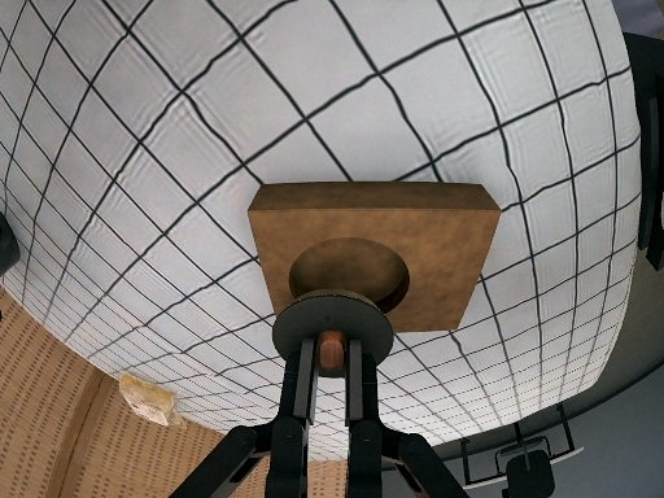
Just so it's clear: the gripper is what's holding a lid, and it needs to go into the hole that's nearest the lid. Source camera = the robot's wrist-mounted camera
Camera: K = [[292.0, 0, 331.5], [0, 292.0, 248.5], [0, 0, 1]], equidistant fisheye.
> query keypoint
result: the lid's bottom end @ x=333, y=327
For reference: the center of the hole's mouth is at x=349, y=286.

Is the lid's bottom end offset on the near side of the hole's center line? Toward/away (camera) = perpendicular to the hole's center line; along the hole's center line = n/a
no
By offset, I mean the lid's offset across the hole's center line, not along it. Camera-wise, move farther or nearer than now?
Nearer
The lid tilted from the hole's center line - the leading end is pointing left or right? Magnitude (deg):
left, 0.3 degrees
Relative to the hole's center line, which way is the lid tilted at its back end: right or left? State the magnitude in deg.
right, 0.3 degrees
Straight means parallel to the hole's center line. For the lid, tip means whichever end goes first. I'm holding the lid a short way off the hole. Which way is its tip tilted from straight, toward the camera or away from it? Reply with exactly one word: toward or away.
away
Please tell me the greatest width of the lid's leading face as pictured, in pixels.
102 px
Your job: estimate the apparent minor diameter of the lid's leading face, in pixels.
72 px
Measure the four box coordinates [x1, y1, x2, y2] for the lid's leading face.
[282, 287, 384, 359]
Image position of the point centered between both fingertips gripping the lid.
x=331, y=361
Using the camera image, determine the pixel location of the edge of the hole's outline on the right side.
x=408, y=287
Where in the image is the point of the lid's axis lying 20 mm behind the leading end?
x=331, y=357
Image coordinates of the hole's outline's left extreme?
x=288, y=284
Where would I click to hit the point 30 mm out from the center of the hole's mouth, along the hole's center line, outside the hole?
x=348, y=335
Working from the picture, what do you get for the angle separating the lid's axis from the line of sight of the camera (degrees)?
45.1 degrees
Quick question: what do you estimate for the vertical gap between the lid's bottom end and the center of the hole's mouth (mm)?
14 mm
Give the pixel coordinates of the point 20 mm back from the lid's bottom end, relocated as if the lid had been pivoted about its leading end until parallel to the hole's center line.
x=331, y=361
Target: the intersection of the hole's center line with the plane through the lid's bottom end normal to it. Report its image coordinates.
x=348, y=307
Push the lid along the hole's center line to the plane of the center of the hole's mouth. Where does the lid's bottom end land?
x=334, y=307
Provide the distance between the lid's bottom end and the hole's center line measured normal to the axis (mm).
19 mm
